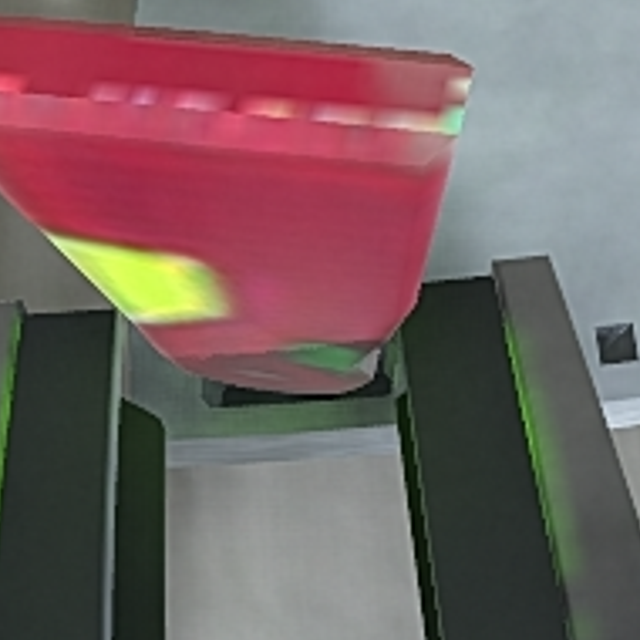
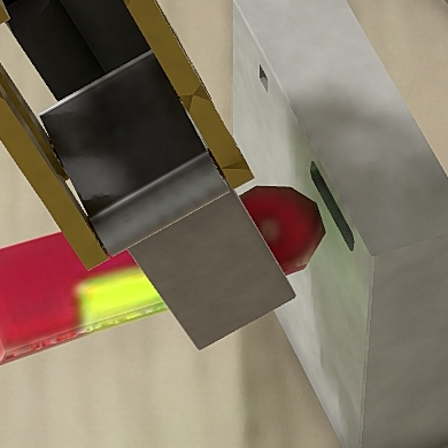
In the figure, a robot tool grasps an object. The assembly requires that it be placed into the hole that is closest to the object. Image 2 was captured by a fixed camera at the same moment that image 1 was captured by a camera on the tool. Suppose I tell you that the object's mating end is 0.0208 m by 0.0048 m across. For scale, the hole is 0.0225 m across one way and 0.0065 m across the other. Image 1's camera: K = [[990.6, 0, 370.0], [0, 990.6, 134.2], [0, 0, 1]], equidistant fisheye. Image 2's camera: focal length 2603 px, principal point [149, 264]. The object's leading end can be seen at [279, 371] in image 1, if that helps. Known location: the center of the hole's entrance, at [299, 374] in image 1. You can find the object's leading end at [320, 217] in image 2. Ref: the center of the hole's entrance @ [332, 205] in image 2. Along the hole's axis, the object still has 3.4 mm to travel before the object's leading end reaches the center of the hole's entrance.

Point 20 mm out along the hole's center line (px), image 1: [289, 327]
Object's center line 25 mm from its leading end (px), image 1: [259, 322]
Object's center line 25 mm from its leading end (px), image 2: [204, 250]
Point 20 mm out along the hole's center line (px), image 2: [239, 235]
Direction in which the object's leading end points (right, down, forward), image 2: [0.93, -0.26, 0.24]
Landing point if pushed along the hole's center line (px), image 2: [336, 212]
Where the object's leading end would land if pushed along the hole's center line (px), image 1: [281, 378]
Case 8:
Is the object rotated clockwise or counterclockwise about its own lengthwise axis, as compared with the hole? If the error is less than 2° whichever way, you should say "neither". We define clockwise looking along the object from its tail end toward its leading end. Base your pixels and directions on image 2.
Clockwise
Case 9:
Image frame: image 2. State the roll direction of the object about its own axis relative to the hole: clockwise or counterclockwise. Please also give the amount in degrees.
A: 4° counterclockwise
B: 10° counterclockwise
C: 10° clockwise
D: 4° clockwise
C
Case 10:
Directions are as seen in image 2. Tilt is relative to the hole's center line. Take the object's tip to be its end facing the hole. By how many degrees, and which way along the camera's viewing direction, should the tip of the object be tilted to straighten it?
3° toward the camera
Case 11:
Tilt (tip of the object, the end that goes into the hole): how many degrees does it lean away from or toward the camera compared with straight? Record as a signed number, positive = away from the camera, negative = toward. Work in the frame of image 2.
3°
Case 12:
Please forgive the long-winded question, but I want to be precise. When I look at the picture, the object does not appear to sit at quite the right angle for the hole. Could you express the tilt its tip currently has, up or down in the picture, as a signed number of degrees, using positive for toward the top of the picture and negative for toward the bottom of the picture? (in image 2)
-2°
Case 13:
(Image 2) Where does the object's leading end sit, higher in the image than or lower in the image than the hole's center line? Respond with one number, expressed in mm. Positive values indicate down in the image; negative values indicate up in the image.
2
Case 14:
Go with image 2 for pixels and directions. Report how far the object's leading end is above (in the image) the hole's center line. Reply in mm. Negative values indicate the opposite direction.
-2
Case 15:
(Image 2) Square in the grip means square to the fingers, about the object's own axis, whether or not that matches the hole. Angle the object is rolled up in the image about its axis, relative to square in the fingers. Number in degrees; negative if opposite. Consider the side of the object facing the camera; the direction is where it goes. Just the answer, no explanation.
-11
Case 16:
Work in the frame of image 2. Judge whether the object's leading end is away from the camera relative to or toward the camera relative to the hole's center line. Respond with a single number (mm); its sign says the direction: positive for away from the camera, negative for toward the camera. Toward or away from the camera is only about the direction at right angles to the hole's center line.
-1
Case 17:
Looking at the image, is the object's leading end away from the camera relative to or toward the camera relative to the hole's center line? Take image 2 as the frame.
Toward
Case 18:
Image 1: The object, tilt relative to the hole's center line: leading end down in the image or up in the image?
Up
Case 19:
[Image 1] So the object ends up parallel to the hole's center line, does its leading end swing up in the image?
No
